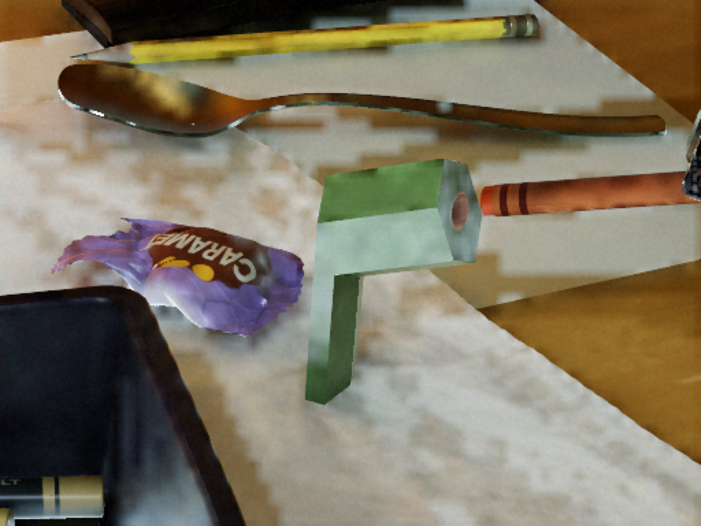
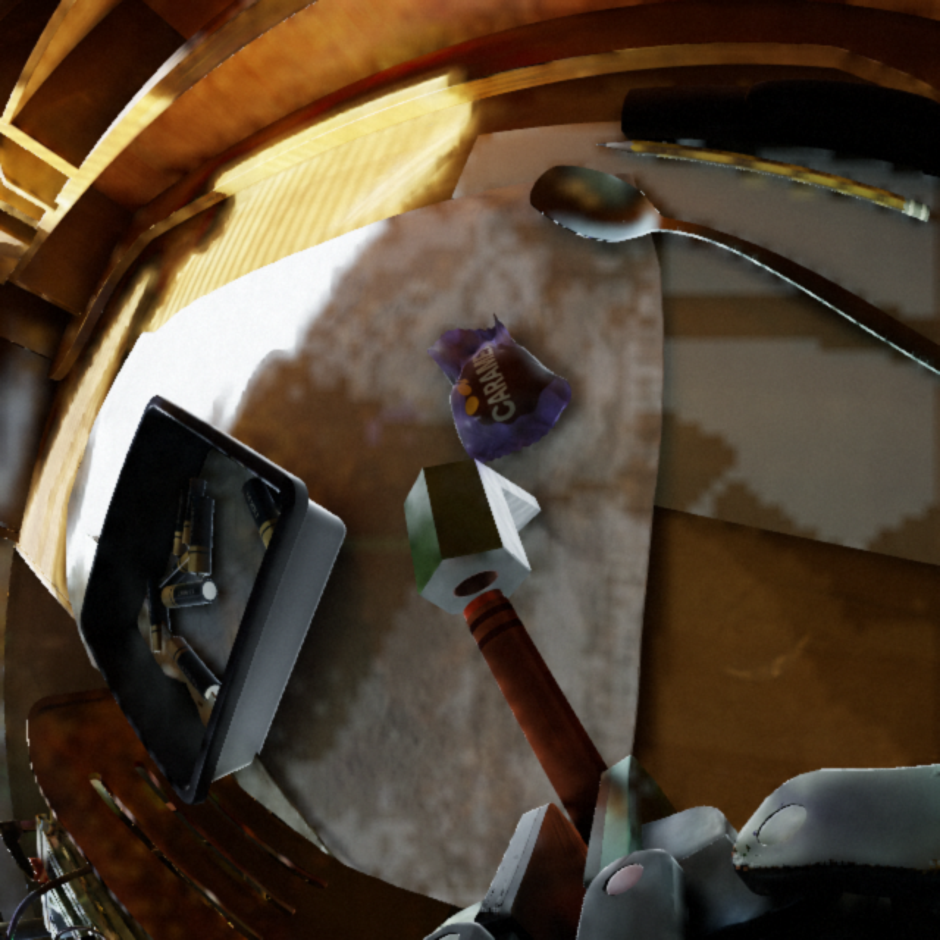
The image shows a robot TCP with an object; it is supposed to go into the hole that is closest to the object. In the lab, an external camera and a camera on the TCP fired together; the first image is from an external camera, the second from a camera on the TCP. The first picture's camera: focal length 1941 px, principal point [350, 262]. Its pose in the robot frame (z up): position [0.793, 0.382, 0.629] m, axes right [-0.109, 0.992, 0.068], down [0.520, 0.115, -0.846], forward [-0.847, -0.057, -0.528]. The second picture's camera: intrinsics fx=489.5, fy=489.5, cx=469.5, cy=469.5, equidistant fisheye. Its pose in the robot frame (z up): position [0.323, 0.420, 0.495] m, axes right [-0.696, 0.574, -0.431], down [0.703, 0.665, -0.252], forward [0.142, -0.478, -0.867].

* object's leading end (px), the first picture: [483, 201]
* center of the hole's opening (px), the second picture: [475, 584]
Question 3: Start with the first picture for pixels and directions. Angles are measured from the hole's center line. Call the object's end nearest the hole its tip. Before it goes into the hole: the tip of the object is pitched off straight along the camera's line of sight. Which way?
Toward the lens
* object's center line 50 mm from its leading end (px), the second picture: [580, 778]
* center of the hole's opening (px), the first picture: [460, 211]
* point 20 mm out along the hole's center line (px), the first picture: [532, 201]
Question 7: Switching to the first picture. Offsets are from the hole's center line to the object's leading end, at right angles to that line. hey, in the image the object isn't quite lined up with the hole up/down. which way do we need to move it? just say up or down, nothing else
down
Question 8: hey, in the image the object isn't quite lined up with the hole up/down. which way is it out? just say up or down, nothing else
up
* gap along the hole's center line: 0.0066 m
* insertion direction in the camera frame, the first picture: [-0.89, 0.11, 0.43]
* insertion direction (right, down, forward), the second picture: [-0.20, -0.65, 0.73]
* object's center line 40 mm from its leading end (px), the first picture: [640, 190]
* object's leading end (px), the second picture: [481, 600]
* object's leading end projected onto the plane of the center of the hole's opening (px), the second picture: [475, 580]
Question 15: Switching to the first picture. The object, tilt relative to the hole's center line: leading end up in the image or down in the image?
up
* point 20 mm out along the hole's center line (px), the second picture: [493, 650]
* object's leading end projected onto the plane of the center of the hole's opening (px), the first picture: [459, 204]
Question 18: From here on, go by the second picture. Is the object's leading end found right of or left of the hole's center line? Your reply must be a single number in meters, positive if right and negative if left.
0.0003
